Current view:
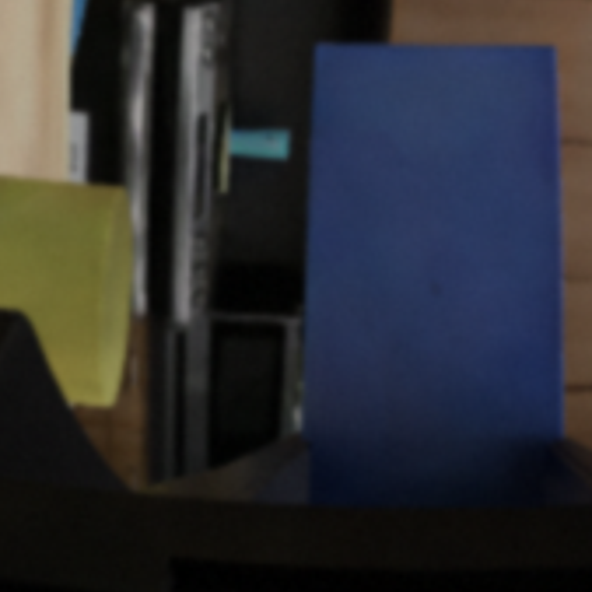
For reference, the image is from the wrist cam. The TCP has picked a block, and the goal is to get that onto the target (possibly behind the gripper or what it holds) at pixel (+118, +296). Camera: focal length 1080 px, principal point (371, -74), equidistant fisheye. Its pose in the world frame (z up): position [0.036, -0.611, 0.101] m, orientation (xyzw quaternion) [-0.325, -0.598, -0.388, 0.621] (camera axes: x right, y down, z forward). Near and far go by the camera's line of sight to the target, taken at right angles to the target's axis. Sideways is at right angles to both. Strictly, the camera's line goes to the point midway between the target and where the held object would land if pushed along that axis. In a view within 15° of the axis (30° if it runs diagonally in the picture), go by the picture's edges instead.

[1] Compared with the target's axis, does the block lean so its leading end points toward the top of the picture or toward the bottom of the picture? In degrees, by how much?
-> Down, 1°
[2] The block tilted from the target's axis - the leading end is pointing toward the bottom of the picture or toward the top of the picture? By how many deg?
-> Down, 1°
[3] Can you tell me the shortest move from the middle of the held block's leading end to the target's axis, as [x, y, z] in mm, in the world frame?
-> [0.8, -4.5, 0.0]
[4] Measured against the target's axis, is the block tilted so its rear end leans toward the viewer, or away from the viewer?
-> Toward
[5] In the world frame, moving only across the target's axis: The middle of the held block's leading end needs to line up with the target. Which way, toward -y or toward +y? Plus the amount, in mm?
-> Can't tell exactly from this view: somewhere between 6.0 mm -y and 6.0 mm +y. I'd look again from closer, or from another side.
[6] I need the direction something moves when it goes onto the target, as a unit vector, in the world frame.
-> [0.00, 0.00, -1.00]
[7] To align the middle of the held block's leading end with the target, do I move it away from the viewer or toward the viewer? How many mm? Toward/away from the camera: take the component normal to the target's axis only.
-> Unclear from this view: probably between 12.0 mm toward and 6.0 mm away. I'd look again from closer, or from another side.
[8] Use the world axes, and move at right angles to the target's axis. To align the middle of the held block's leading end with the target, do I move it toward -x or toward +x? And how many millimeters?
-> +x, 0.8 mm
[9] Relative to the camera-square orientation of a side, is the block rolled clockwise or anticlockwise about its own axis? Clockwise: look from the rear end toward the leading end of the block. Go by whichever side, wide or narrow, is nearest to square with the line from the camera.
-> Clockwise
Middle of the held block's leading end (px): (326, 309)
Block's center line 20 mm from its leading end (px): (442, 310)
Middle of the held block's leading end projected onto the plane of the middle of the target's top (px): (122, 296)
